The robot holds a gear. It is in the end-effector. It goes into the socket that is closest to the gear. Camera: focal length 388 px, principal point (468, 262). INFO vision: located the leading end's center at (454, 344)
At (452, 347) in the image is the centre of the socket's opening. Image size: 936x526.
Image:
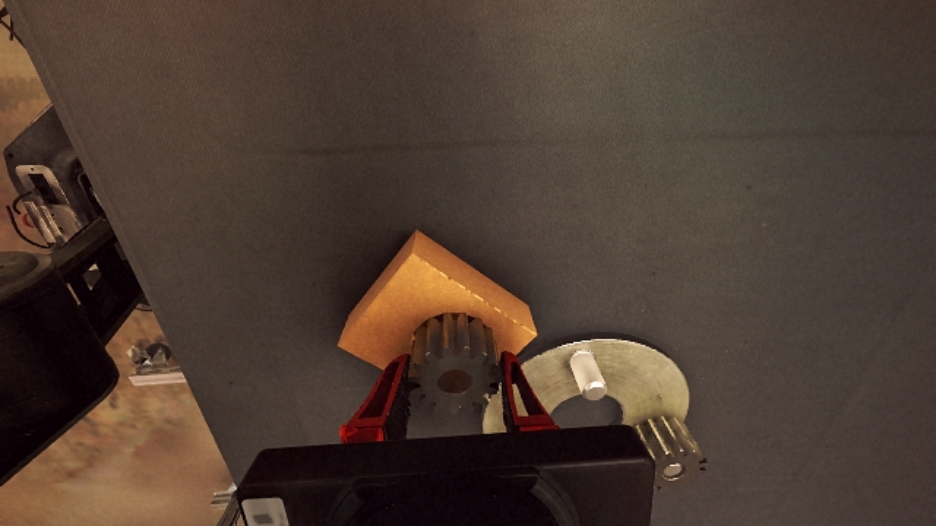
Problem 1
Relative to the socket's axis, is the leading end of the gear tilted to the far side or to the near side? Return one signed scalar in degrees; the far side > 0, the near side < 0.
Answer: -1
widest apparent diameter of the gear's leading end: 84 px
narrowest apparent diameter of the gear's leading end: 64 px
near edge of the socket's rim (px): (452, 312)
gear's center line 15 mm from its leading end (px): (454, 366)
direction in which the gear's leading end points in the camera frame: [-0.05, -0.49, 0.87]
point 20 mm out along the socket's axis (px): (452, 375)
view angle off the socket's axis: 40°
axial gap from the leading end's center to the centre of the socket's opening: 2.1 mm
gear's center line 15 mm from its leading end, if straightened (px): (454, 365)
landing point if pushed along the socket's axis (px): (454, 342)
